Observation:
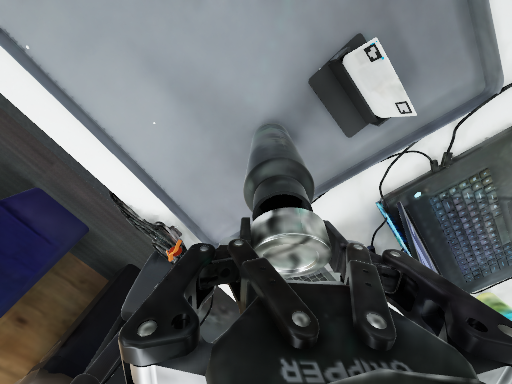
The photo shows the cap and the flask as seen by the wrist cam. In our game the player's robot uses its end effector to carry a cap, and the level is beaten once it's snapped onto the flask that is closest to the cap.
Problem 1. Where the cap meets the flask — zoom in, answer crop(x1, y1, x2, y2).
crop(240, 160, 370, 290)
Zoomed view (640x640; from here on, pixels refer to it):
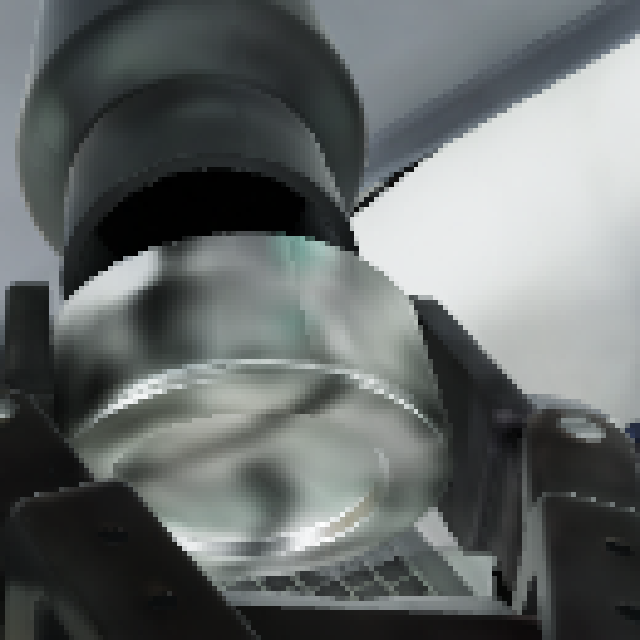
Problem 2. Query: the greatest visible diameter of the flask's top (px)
303
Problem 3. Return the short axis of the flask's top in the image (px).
250
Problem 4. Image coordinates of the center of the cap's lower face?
[228, 356]
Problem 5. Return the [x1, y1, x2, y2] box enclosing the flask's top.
[60, 152, 362, 403]
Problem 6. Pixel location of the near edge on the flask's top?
[188, 153]
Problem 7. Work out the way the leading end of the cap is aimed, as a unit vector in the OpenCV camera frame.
[0.00, -0.68, 0.73]
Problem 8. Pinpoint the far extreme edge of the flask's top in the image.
[230, 403]
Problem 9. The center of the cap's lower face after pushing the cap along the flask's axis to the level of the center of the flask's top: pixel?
[220, 308]
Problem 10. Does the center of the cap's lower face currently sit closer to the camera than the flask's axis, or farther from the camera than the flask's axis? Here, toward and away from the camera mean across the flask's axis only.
Farther
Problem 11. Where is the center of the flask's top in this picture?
[210, 286]
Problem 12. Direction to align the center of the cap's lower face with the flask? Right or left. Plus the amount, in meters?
0.001 m left
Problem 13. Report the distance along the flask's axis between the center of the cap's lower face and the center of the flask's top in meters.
0.013 m
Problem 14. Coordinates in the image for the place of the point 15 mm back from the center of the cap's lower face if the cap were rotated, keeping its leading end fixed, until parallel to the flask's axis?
[239, 422]
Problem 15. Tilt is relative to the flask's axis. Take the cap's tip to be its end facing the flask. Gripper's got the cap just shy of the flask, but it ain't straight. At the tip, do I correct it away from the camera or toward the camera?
Away
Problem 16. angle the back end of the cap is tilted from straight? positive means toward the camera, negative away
-16°
